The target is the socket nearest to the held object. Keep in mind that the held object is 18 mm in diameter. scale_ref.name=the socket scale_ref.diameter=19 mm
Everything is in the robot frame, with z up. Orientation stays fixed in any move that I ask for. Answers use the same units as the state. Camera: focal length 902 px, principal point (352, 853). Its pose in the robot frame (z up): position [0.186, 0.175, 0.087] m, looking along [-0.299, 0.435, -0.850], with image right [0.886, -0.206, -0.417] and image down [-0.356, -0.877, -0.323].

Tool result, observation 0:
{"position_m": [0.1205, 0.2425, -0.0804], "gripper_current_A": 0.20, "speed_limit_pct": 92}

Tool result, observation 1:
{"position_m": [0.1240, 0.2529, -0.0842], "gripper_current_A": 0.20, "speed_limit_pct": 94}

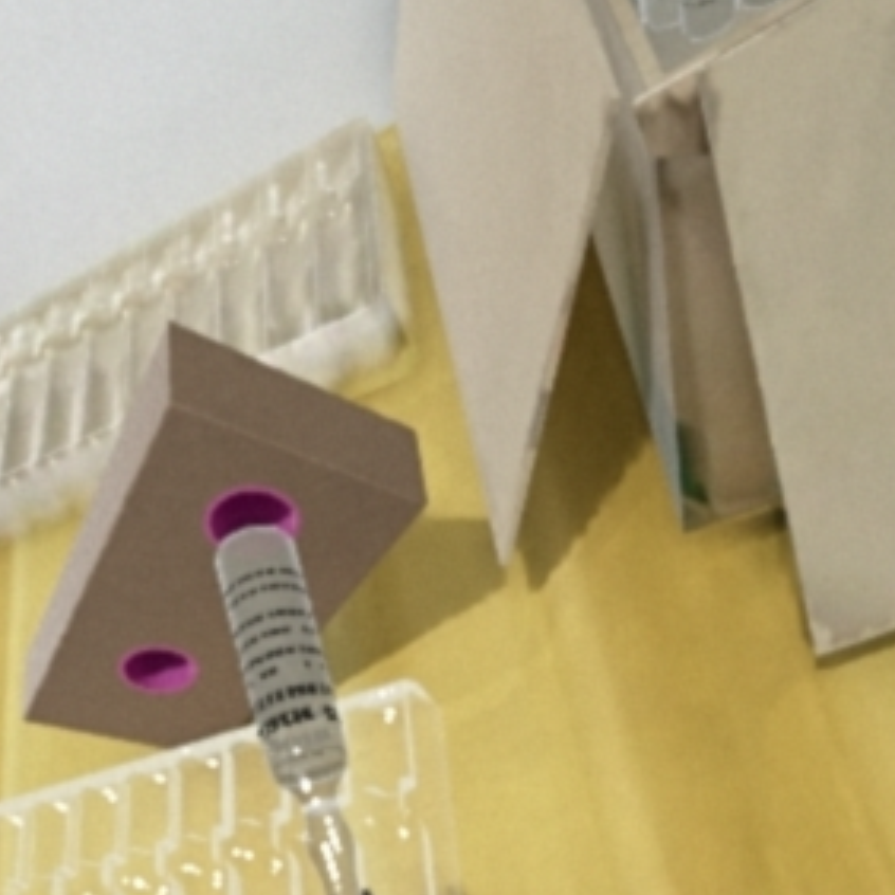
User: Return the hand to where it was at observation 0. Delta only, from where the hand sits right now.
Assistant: [-0.0035, -0.0104, 0.0038]
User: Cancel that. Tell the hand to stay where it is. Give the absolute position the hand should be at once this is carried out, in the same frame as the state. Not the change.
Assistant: [0.1240, 0.2529, -0.0842]
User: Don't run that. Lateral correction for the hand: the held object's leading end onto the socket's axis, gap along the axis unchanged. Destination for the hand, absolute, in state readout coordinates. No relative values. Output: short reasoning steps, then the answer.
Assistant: Now at [0.1240, 0.2529, -0.0842]
Move by [0.0015, -0.0002, 0.0023]
x: 0.1240 + 0.0015 = 0.1255
y: 0.2529 - 0.0002 = 0.2527
z: -0.0842 + 0.0023 = -0.0819
=> [0.1255, 0.2527, -0.0819]
